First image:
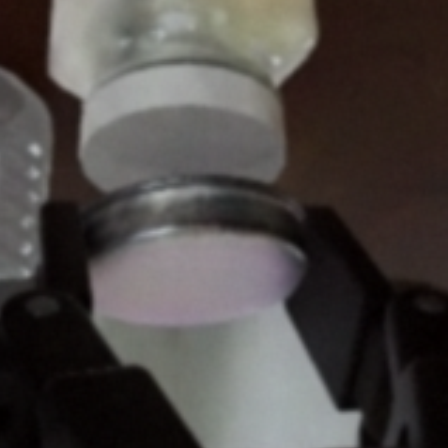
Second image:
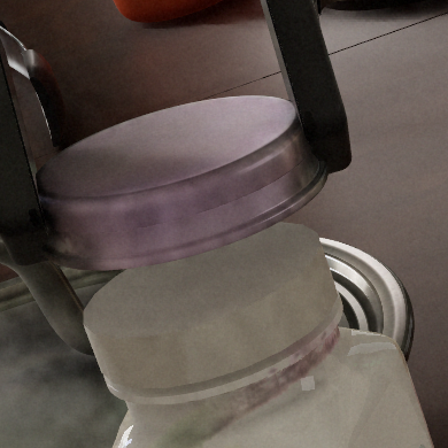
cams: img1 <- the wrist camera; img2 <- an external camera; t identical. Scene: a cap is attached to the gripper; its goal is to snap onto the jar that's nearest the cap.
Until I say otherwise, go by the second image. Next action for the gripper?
Swing the cap's tail end 3° to the left, pivoting on its leading end. Move the cap 0.001 m to the left and 0.004 m away from the viewer. Then slide it straight on.
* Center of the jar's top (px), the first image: [183, 162]
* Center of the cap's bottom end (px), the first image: [187, 232]
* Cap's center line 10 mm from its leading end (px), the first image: [190, 282]
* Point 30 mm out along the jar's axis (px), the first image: [184, 313]
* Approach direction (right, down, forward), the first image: [0.08, -0.85, 0.52]
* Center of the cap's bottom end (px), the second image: [185, 211]
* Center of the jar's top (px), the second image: [200, 277]
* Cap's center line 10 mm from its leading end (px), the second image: [167, 150]
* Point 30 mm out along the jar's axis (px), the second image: [136, 100]
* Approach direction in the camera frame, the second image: [0.32, 0.89, 0.33]
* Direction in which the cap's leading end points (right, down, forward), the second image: [0.27, 0.91, 0.32]
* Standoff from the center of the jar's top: 0.012 m
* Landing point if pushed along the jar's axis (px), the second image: [211, 283]
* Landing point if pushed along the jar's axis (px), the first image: [186, 173]
